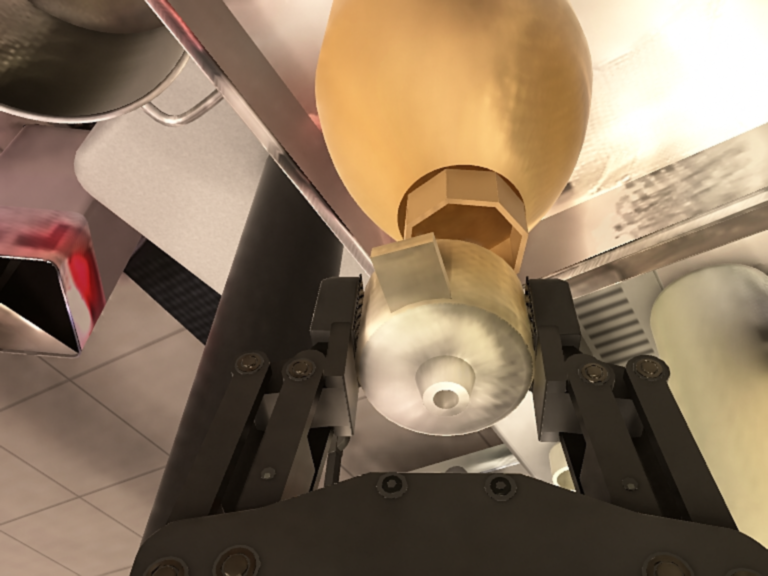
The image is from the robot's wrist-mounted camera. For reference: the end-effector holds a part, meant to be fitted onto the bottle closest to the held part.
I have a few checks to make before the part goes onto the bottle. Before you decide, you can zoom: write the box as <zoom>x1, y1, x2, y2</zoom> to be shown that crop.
<zoom>270, 110, 600, 440</zoom>
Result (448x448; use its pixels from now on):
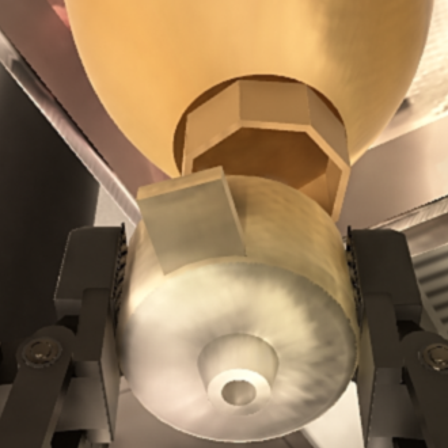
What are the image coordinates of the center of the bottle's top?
(263, 189)
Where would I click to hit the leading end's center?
(234, 266)
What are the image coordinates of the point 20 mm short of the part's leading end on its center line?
(237, 344)
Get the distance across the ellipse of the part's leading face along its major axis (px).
221 px
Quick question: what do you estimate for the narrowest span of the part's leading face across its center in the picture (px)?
177 px
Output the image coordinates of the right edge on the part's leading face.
(346, 262)
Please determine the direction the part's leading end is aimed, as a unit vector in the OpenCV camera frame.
[0.05, -0.57, 0.82]
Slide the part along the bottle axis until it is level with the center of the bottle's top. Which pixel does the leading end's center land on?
(233, 198)
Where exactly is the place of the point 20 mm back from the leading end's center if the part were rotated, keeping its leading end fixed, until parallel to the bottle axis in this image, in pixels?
(236, 357)
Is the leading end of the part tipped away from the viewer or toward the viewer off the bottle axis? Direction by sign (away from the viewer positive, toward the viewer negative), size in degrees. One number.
8
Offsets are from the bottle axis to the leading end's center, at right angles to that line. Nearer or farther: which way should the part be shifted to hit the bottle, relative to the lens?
Nearer
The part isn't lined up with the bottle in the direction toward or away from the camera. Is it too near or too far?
Too far
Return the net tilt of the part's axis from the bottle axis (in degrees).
8 deg
